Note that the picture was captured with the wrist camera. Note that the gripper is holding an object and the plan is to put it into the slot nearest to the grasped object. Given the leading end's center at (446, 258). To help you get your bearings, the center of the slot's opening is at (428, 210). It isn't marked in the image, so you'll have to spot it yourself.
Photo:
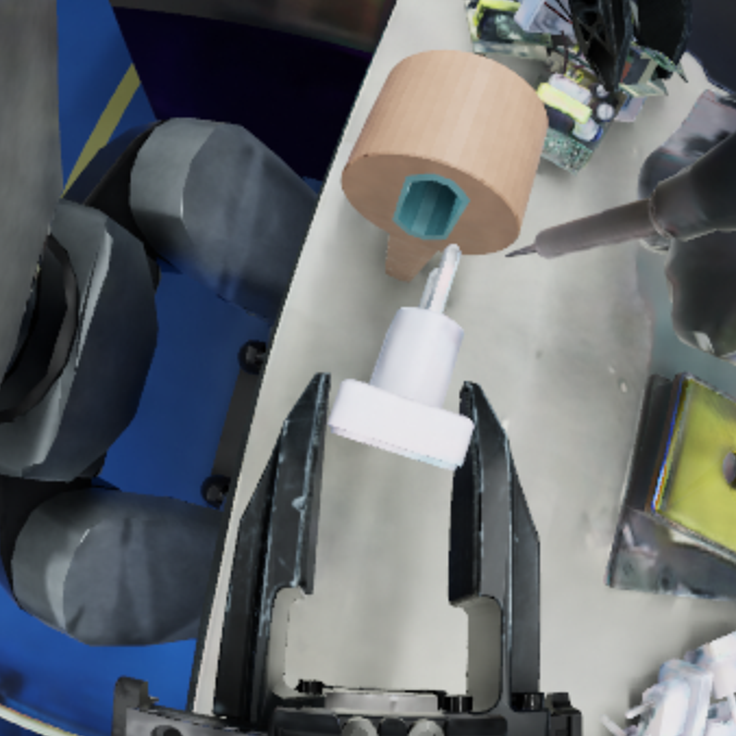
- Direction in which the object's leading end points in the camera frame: [0.30, -0.94, 0.17]
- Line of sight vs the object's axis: 68 deg
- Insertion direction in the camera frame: [0.30, -0.93, 0.20]
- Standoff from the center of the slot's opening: 24 mm
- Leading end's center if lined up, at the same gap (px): (403, 280)
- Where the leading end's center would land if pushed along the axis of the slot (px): (472, 179)
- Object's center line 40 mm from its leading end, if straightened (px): (395, 413)

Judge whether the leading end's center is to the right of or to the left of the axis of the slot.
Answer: Right

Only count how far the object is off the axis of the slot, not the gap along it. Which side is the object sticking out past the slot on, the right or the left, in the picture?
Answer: right

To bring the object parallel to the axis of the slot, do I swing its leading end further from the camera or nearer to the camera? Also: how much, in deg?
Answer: Further, 2 deg

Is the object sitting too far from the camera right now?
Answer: No
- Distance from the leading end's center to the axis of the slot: 27 mm
